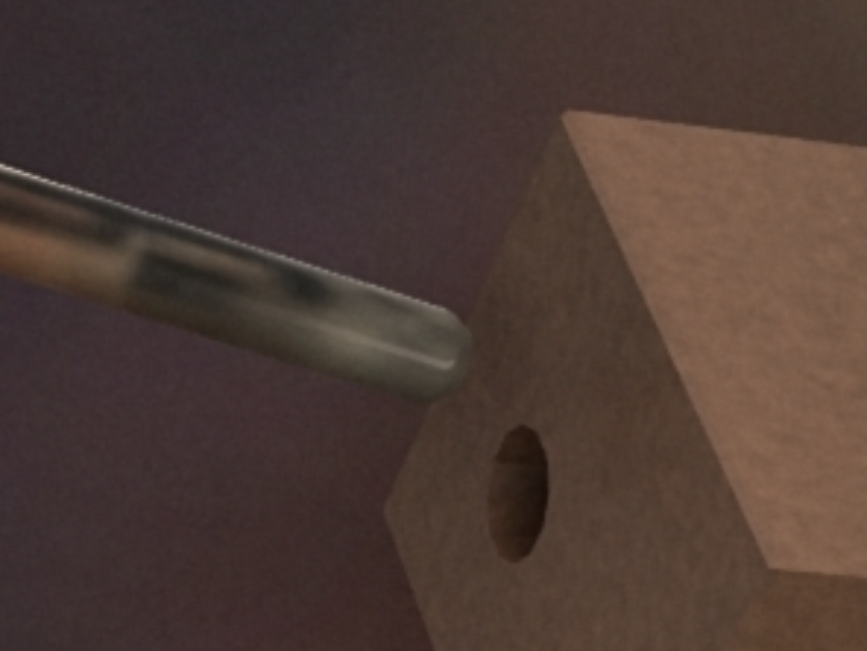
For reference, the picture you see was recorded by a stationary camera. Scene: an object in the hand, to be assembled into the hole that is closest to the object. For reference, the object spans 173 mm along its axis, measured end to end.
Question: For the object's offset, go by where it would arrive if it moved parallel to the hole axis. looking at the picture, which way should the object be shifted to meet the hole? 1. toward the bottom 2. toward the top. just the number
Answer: 1

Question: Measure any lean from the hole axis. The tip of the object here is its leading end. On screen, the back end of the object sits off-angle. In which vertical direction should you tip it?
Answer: Down

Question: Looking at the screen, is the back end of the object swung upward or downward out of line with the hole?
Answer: upward

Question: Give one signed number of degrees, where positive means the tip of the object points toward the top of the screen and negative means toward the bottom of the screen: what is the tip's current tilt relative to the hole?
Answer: -12

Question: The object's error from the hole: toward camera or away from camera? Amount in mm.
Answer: Toward camera, 6.6 mm.

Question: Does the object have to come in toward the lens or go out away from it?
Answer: out

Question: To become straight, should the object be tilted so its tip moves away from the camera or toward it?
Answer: It should be tilted so its tip moves away from the camera.

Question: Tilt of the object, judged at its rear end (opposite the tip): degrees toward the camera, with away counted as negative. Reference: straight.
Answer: -6°

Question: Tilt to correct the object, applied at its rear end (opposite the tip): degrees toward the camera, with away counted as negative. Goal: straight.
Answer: 6°
